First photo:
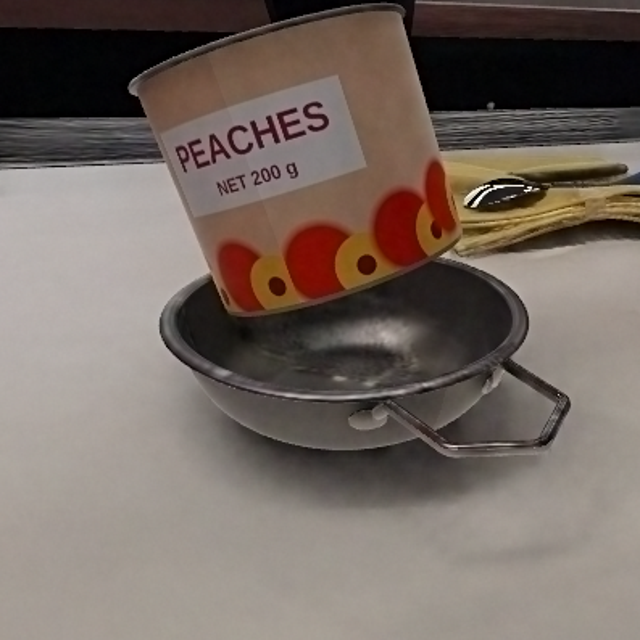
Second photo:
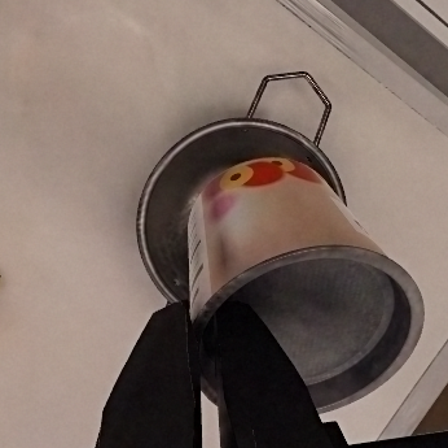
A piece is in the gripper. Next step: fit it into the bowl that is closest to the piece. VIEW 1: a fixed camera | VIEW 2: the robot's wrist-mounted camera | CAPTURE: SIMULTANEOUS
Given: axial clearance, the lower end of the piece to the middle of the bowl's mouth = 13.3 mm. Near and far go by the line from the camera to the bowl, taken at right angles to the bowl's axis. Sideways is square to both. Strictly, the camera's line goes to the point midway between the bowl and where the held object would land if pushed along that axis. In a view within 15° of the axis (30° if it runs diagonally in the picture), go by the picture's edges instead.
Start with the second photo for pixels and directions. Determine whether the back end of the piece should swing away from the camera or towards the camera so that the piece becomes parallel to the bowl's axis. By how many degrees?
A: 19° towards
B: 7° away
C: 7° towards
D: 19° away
A

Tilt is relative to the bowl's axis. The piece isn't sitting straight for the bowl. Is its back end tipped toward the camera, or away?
Away

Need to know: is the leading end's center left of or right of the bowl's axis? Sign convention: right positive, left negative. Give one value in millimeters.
7

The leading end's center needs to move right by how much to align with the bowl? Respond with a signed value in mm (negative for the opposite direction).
-7
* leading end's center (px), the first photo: (346, 268)
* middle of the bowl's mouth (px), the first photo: (349, 304)
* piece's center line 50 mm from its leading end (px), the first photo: (279, 73)
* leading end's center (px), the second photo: (263, 224)
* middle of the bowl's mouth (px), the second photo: (245, 224)
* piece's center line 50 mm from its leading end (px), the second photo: (301, 328)
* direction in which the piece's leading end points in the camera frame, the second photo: [-0.13, -0.37, 0.92]
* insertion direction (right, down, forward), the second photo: [-0.08, -0.03, 1.00]
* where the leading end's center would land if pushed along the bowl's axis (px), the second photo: (258, 216)
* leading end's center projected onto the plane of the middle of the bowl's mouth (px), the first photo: (346, 314)
